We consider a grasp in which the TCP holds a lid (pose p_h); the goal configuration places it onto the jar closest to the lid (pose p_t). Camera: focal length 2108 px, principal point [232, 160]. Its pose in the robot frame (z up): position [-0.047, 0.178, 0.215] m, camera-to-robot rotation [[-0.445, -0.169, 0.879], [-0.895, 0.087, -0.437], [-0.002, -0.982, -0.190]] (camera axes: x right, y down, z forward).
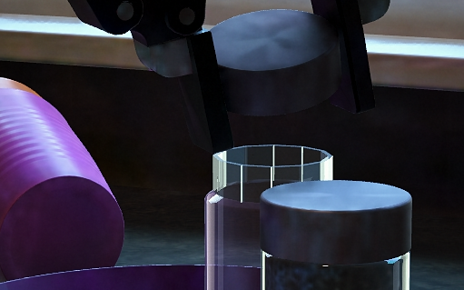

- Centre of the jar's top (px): [272, 155]
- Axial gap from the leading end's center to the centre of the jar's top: 22.8 mm

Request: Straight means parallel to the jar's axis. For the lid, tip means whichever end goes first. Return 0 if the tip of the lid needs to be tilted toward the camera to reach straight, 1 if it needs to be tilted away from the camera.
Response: 0

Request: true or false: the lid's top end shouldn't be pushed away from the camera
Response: false

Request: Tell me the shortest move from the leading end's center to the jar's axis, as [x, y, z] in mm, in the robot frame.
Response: [-0.2, 0.0, 0.0]
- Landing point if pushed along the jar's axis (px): [272, 155]
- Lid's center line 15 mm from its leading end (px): [268, 39]
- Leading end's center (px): [272, 82]

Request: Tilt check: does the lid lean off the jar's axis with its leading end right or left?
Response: Right

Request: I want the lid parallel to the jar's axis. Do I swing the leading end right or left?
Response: Left
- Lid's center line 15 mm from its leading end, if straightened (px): [272, 34]
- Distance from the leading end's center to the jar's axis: 0.2 mm
